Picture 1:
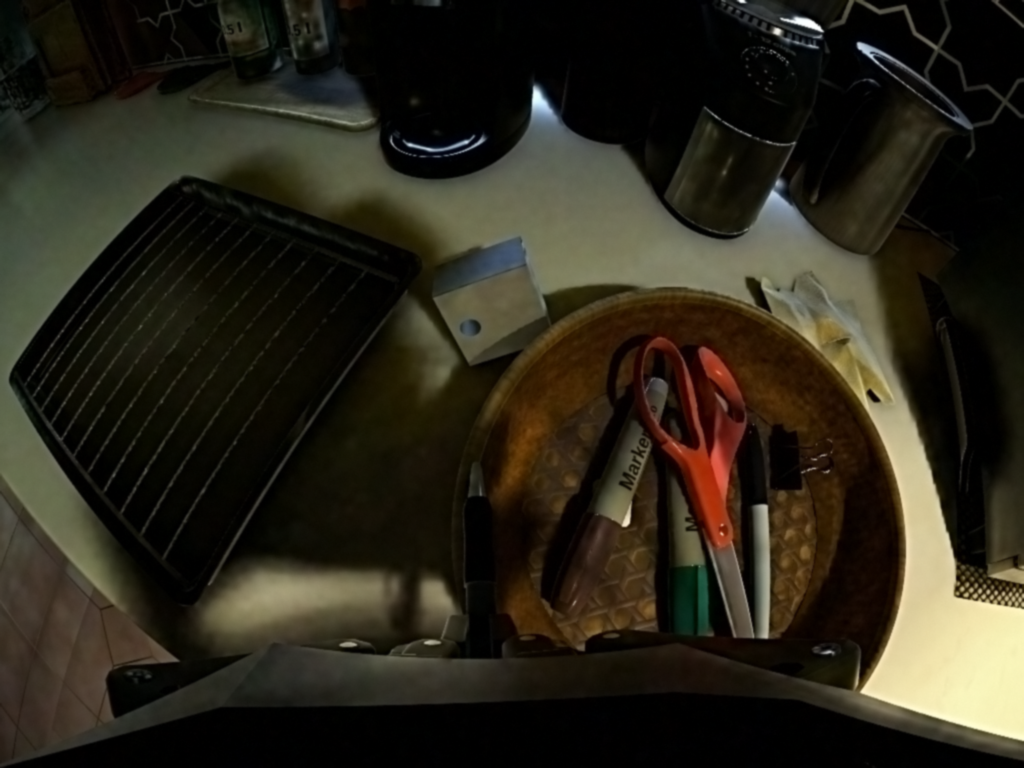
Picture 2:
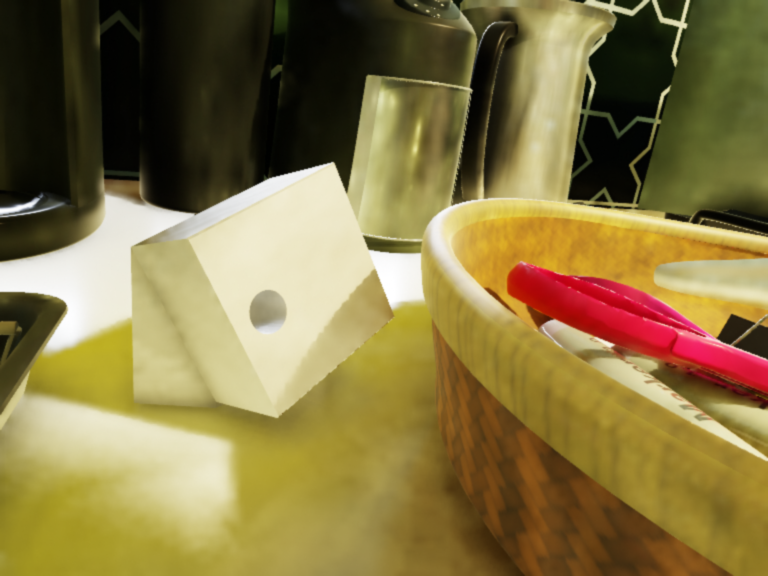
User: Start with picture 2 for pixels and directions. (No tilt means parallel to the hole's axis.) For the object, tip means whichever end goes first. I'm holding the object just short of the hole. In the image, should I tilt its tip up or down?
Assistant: Down

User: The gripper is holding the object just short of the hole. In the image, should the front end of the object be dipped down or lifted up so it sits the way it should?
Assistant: down

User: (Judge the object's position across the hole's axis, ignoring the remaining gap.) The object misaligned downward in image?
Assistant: No

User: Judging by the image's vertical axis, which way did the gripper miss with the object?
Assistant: Up

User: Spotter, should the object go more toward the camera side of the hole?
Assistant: No

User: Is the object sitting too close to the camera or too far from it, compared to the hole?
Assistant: Too close
